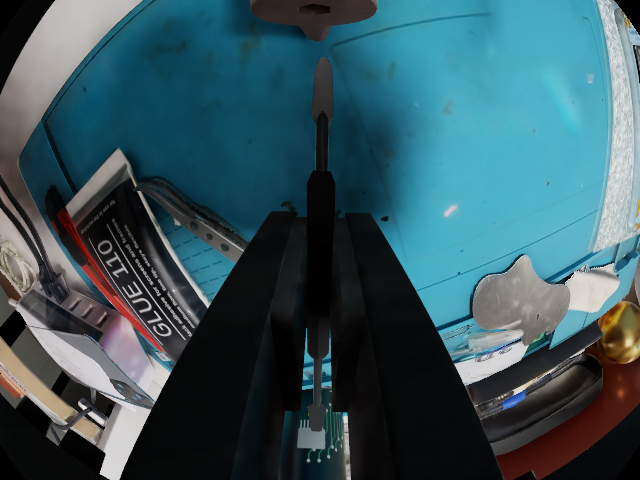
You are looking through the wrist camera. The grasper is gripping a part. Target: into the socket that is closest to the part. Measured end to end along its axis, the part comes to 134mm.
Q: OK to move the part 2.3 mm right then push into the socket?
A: No. That move goes the wrong way. Tilt the part's rear end 11° farther from the camera, pivoting on its leading end. Move the part 2.3 mm left. Then push it straight in.
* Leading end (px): [323, 56]
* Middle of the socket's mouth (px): [314, 9]
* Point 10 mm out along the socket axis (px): [313, 46]
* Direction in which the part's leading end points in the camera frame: [0.02, -0.95, -0.32]
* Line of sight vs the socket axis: 69°
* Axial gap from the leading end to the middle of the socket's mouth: 12.6 mm
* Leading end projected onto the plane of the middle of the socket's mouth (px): [323, 10]
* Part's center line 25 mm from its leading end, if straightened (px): [322, 155]
